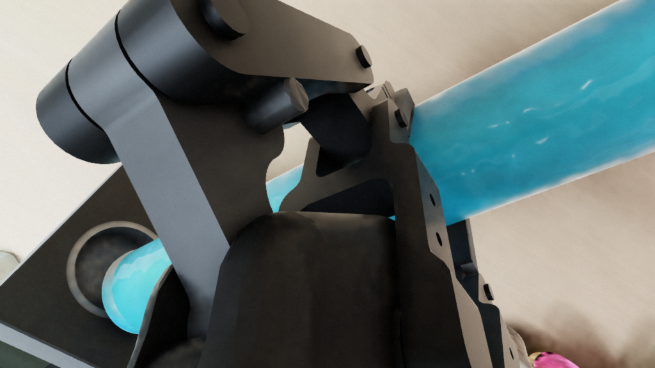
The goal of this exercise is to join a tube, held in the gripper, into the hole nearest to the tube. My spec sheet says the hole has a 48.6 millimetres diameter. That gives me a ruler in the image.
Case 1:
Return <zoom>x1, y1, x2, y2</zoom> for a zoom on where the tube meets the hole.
<zoom>30, 118, 280, 368</zoom>
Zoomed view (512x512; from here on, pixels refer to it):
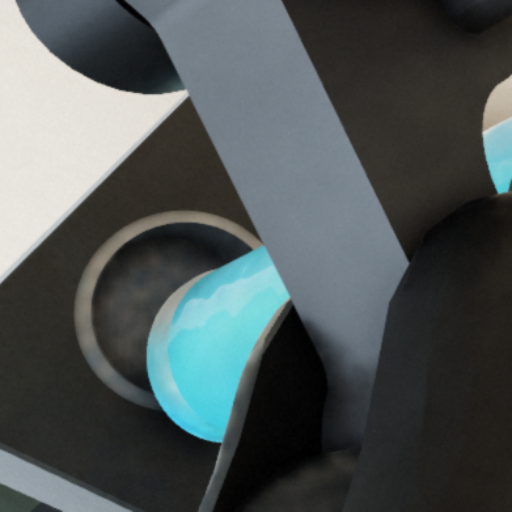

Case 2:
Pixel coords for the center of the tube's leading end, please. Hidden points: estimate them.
(231, 354)

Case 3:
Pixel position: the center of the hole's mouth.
(193, 305)

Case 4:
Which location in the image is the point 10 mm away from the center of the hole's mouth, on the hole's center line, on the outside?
(211, 296)

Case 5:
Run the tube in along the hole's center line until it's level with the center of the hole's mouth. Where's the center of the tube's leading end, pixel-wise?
(222, 358)

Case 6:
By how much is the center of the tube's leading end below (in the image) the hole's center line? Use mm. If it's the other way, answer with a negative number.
16.6

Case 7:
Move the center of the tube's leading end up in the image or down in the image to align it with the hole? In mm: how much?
up, 16.6 mm

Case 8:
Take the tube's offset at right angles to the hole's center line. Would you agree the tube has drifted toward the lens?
No

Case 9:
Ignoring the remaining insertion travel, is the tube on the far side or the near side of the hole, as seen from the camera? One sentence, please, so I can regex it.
It is on the far side.

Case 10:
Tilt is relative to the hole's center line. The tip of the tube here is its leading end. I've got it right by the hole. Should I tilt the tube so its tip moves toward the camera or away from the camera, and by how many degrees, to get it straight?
Tip away from the camera, 7°

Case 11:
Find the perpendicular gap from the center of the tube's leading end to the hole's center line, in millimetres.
16.7 mm
